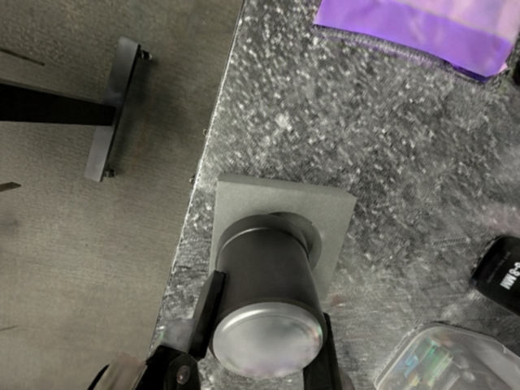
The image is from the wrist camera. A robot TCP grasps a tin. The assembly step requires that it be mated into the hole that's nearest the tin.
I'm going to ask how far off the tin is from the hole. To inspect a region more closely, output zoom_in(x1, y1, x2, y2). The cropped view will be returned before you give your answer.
zoom_in(130, 110, 410, 390)
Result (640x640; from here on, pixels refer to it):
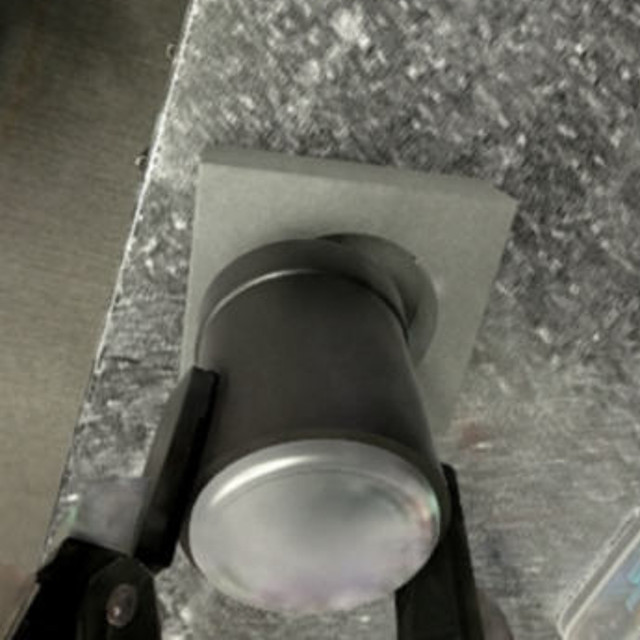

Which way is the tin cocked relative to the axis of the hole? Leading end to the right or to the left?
right

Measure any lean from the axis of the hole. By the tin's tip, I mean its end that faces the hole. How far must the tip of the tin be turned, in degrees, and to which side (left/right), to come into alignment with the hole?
5 degrees, left

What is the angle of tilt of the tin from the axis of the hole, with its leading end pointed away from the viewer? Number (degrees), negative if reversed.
-4

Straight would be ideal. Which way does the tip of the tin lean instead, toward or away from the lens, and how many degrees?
Toward the lens, 4°

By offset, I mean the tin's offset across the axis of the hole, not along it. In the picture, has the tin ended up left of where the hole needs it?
Yes

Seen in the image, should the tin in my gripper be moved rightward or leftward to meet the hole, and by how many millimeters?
Rightward, 15.1 mm

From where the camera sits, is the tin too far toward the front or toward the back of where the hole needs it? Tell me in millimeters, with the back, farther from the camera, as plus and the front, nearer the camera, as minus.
-11.2 mm

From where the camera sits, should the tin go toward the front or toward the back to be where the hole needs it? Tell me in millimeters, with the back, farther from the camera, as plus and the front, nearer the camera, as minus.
+11.2 mm
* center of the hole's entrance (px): (341, 325)
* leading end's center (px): (300, 328)
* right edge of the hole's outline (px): (437, 296)
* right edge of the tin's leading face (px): (402, 304)
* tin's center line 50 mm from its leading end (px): (311, 454)
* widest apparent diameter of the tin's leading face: 206 px
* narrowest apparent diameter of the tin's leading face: 166 px
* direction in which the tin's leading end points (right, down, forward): [-0.04, -0.39, 0.92]
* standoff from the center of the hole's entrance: 10.0 mm
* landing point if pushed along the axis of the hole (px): (297, 313)
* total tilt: 7°
